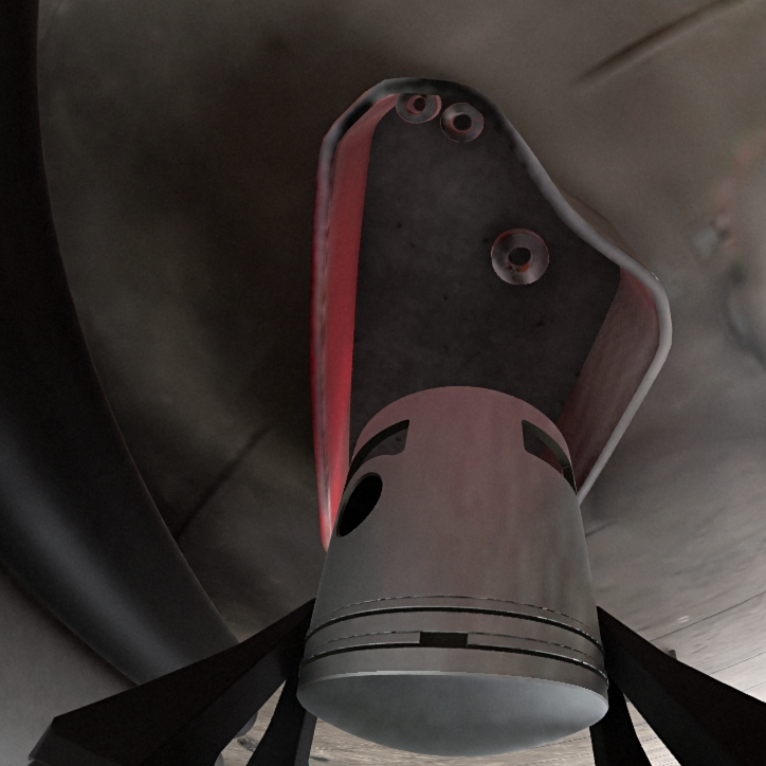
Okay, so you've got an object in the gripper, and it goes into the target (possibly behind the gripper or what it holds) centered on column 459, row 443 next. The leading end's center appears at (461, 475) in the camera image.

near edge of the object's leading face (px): (465, 386)
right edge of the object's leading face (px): (568, 479)
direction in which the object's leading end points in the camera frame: [0.02, -0.69, 0.73]
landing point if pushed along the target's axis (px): (461, 469)
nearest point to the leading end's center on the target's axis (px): (458, 449)
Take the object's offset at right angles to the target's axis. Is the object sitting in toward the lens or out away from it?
out
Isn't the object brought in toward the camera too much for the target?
No
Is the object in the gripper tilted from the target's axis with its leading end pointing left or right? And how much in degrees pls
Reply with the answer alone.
0.6 deg right
